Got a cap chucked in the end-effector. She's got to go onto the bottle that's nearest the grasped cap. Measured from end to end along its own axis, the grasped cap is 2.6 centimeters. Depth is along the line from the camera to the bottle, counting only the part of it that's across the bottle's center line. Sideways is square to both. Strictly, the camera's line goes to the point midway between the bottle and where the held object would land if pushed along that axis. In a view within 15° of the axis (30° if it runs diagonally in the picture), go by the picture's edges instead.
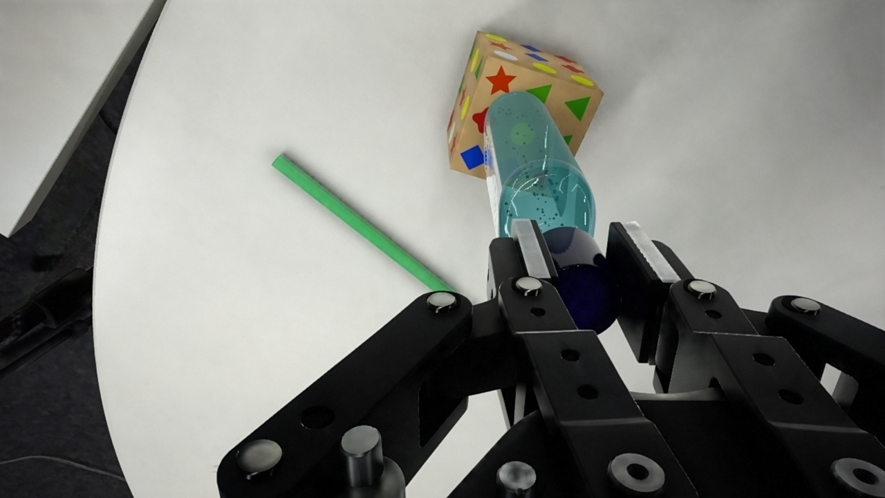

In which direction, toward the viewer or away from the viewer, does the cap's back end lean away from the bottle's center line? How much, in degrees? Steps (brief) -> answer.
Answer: If it were straight, the cap would be seen about 34° from end-on
It's seen about 27° from end-on
Its back end leans 34 - 27 = 7° toward the viewer, so its leading end points away from the viewer
So: 7° toward
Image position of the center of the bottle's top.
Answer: (551, 246)
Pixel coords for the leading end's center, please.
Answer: (563, 260)
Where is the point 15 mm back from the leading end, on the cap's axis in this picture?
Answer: (571, 283)
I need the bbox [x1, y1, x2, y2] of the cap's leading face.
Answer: [525, 226, 600, 293]
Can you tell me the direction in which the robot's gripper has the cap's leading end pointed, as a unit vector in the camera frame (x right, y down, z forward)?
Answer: [0.04, -0.42, 0.91]
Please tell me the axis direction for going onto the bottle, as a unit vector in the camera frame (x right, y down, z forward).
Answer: [0.00, -0.52, 0.86]
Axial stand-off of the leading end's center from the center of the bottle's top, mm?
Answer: 9.4 mm
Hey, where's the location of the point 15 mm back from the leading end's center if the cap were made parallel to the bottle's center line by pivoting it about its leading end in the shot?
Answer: (572, 289)
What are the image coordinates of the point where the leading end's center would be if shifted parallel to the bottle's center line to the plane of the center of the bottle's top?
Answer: (557, 244)
